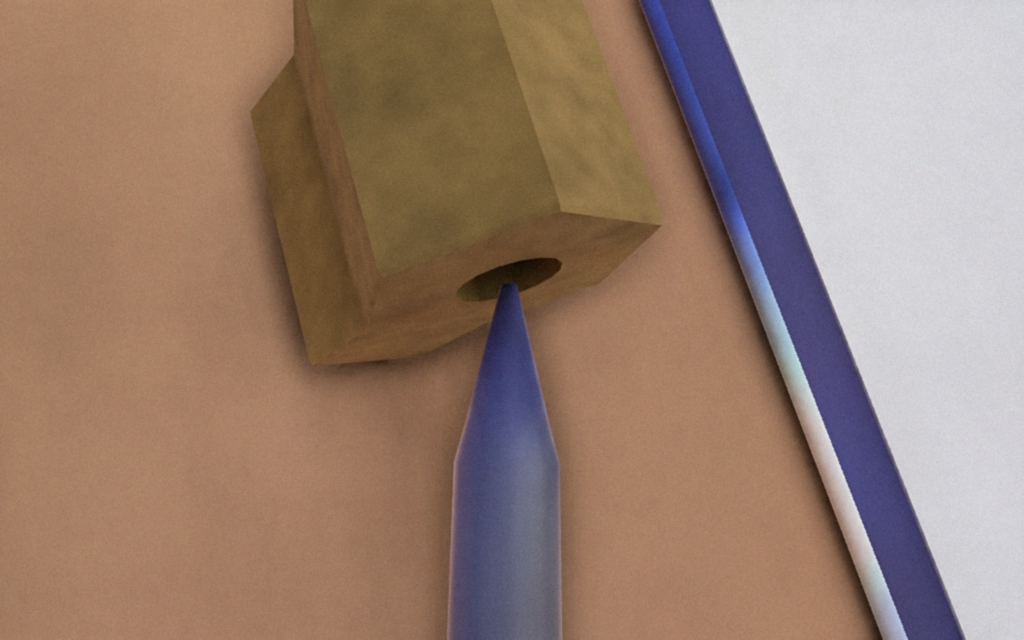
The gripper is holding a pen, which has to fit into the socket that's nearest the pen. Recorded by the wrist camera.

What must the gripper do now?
Swing the pen's tail end 17 degrees to the right, pivoting on its leading end. Shift the pen 1.8 mm further from the camera. Then guide it straight in.
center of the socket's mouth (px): [509, 280]
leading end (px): [508, 285]
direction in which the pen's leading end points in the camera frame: [0.01, -0.98, 0.20]
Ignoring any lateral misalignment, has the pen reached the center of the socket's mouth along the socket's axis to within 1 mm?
yes
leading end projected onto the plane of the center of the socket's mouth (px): [506, 276]
